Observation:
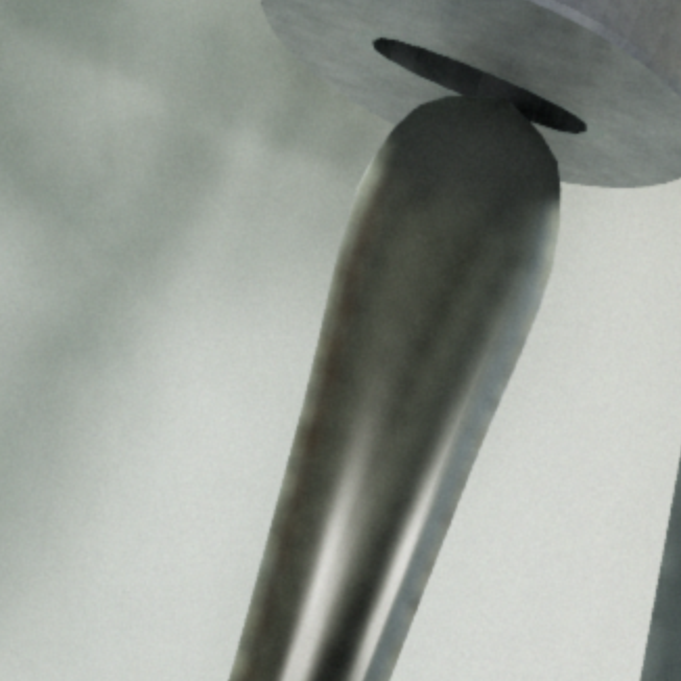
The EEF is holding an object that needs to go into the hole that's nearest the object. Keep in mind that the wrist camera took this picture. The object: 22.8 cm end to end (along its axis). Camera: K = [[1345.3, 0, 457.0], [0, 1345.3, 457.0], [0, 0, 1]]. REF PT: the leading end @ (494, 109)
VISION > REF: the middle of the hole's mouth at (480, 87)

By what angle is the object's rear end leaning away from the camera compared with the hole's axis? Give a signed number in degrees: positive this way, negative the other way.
-13
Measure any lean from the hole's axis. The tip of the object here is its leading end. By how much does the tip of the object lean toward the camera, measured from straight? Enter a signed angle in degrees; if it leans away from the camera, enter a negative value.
-13°
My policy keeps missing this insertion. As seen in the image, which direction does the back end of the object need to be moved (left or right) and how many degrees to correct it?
Left, 2 degrees
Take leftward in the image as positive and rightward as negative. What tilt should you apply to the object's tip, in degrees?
-2°
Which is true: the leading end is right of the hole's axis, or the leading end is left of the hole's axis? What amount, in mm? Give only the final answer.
right, 2 mm
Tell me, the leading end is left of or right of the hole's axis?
right
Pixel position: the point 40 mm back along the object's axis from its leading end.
(354, 558)
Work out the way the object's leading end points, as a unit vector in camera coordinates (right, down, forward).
[0.27, -0.91, 0.30]
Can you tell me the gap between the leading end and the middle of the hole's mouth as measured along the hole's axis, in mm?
1 mm
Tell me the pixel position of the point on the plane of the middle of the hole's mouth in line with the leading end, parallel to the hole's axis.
(499, 94)
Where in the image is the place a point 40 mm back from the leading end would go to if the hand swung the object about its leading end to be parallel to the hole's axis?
(331, 562)
